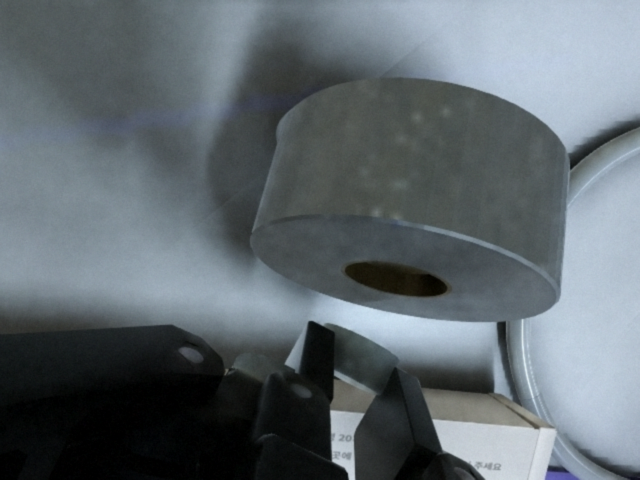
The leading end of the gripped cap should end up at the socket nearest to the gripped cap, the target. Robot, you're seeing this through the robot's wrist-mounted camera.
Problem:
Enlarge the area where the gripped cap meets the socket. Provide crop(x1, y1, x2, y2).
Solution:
crop(260, 210, 480, 430)
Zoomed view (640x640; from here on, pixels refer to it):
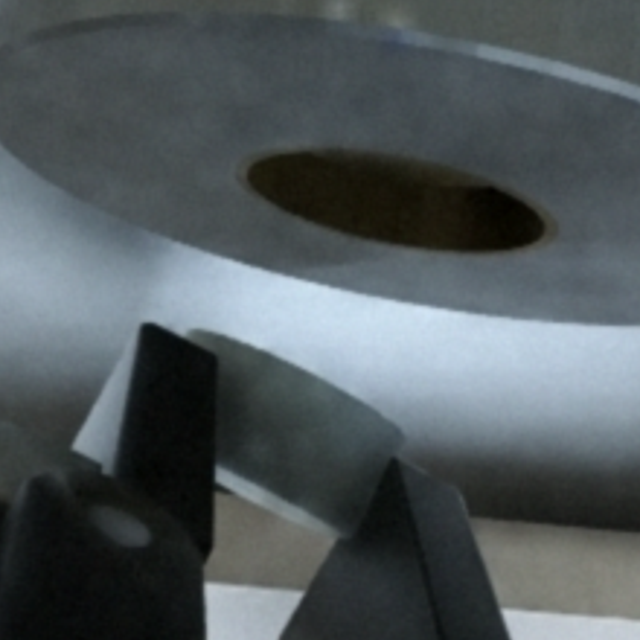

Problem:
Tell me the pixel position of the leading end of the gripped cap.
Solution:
(295, 385)

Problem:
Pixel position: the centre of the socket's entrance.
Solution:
(393, 205)

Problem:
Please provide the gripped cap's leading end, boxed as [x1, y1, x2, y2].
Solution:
[187, 328, 407, 442]

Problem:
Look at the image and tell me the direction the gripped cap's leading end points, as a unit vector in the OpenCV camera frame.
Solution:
[0.45, -0.85, 0.28]

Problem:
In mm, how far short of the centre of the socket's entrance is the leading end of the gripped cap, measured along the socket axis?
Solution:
13.8 mm

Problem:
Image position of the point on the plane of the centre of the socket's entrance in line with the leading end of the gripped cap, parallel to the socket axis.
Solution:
(324, 239)

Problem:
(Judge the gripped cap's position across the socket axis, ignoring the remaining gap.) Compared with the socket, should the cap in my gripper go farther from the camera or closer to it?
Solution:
It should go closer to the camera.

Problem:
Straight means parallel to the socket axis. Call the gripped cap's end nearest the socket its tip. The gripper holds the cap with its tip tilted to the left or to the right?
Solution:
The tip is tilted to the right.

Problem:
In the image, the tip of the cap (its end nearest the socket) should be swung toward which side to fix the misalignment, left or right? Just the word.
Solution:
left

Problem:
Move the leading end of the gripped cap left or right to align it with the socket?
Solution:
Right

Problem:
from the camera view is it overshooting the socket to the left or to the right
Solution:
to the left
